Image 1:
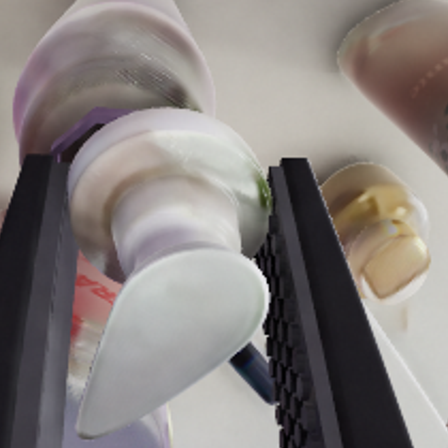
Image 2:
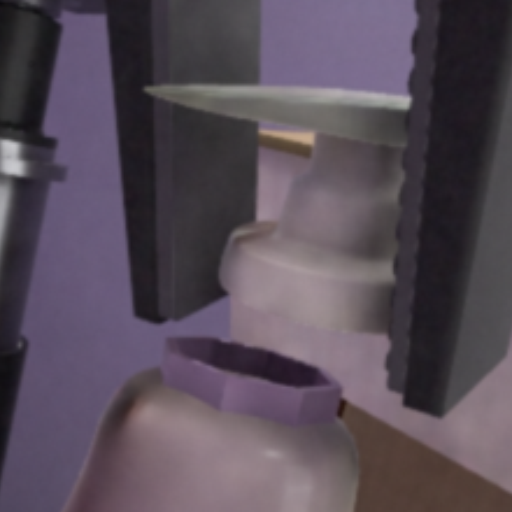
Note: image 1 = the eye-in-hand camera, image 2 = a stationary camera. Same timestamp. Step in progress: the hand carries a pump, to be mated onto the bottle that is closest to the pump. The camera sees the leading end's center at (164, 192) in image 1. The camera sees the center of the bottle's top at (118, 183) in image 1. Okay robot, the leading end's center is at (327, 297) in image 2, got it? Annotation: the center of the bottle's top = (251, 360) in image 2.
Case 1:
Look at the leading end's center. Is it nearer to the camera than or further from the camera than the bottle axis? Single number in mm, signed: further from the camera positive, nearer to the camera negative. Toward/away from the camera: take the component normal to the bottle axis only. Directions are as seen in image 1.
-2.9

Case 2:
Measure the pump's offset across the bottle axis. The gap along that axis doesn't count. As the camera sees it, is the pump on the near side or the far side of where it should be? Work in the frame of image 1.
the near side

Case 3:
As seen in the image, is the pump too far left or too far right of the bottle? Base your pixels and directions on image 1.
Too far right

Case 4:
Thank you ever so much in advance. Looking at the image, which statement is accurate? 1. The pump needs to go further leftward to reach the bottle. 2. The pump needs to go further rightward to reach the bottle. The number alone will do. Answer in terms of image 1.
1
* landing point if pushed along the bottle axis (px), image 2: (307, 375)

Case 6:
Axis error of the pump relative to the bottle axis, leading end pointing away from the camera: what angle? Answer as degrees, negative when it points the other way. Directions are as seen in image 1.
-11
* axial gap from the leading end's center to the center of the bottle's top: 11.6 mm
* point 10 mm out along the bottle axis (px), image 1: (117, 207)
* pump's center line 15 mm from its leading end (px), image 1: (171, 252)
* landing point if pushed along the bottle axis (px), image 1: (160, 165)
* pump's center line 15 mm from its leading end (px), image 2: (345, 193)
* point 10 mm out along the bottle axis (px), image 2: (268, 294)

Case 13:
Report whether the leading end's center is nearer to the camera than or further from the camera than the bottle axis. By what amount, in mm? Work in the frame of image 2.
nearer, 0.4 mm

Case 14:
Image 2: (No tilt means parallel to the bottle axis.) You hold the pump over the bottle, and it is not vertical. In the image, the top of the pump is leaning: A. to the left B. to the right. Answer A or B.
A
